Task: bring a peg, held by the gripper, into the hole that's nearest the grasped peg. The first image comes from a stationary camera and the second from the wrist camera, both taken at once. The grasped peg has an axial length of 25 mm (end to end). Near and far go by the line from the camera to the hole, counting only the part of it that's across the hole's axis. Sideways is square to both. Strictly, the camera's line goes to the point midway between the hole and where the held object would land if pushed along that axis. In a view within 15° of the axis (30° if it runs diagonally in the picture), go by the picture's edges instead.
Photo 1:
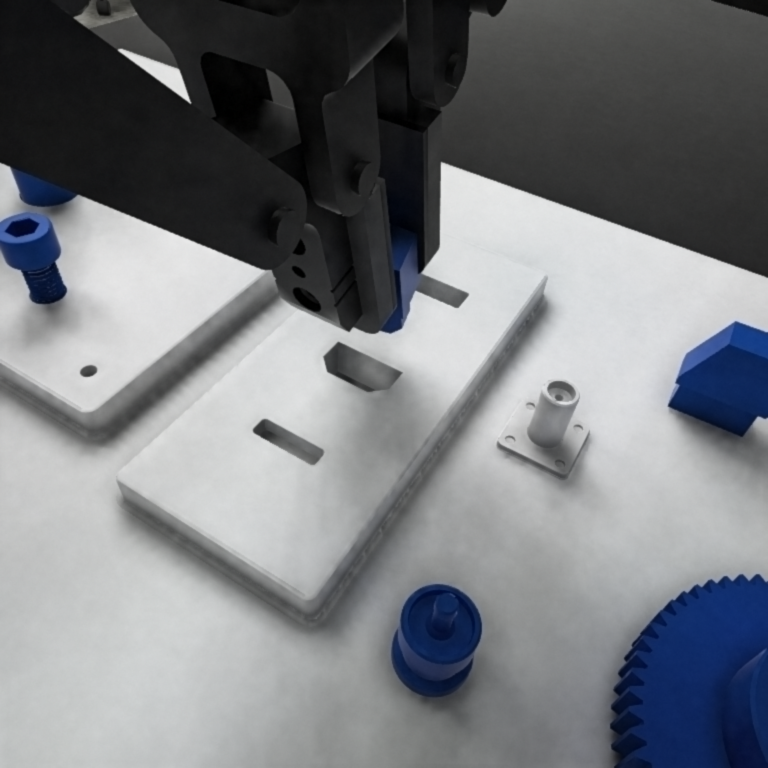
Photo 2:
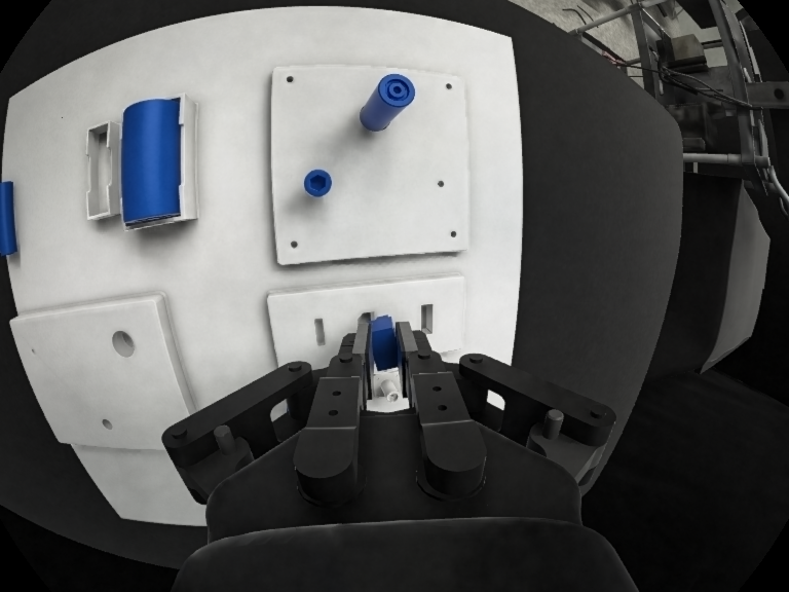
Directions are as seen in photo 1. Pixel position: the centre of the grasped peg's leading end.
(371, 314)

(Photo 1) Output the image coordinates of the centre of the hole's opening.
(358, 368)

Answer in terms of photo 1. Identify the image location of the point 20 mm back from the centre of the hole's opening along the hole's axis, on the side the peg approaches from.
(361, 305)

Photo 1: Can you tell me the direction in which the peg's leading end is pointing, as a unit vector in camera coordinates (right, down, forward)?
[0.07, 0.52, 0.85]

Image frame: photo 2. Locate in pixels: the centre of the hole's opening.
(366, 328)

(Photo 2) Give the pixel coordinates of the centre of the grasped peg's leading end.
(384, 330)

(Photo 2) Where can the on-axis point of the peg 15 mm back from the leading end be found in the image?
(384, 341)

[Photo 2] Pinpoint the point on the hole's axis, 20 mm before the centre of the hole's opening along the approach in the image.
(373, 341)

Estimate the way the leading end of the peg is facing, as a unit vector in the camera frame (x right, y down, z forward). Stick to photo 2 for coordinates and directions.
[-0.05, -0.27, 0.96]

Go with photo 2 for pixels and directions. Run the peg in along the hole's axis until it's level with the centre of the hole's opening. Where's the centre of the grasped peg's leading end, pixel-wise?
(379, 323)

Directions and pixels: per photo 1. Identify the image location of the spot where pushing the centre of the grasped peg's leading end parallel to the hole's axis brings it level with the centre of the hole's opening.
(369, 346)

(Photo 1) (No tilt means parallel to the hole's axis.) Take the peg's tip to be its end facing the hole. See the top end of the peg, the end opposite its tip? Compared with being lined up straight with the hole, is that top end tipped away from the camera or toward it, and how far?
Toward the camera, 11 degrees.

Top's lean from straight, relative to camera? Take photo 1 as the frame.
11° toward the camera.

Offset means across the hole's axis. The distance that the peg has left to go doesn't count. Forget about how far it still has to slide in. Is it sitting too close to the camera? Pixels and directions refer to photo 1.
No

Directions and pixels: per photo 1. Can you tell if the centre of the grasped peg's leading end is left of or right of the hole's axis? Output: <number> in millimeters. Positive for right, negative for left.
2.3

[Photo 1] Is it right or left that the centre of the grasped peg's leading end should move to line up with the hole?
Left

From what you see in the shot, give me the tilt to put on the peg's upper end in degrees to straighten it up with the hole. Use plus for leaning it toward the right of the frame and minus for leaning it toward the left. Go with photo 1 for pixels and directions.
7°

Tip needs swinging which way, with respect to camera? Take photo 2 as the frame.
Toward the camera.

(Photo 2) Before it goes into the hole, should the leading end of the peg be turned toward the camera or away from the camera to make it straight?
toward
